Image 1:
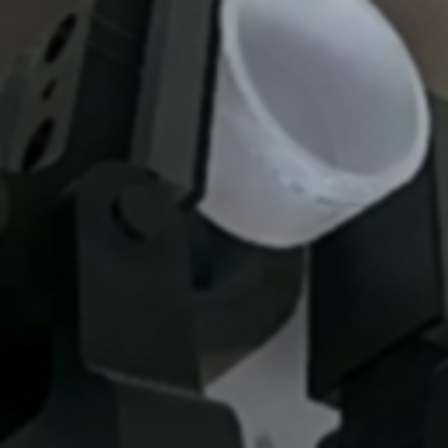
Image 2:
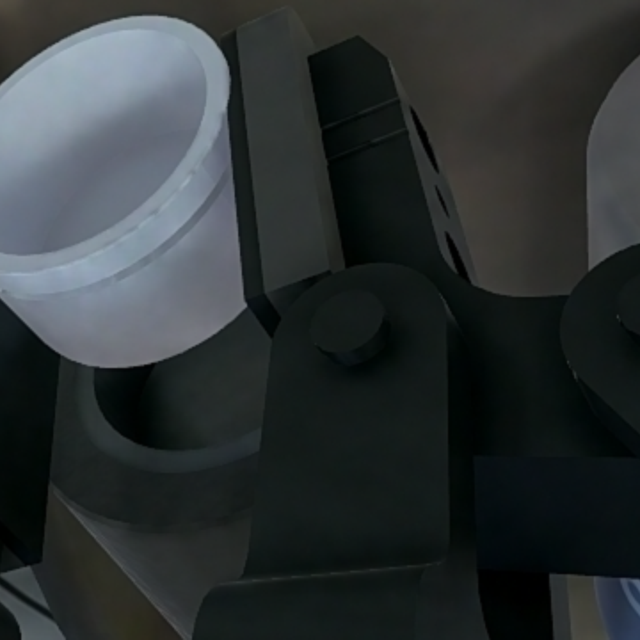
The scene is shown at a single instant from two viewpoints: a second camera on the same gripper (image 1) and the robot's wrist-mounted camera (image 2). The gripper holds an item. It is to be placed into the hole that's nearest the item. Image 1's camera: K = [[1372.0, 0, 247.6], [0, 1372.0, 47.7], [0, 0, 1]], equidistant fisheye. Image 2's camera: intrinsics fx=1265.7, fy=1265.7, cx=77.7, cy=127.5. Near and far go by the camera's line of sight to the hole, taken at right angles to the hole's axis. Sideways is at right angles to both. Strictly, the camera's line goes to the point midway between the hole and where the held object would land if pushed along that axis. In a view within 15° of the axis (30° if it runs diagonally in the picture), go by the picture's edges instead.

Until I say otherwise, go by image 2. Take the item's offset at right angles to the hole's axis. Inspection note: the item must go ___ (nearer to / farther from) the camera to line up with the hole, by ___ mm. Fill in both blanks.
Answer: Farther from, 3.5 mm
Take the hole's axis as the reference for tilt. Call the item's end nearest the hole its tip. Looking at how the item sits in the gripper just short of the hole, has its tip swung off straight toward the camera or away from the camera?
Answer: Its tip has swung 7.0° away from the camera.
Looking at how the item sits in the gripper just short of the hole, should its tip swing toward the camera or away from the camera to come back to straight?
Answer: Its tip should swing 7.0° toward the camera.
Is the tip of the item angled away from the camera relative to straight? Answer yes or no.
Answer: yes
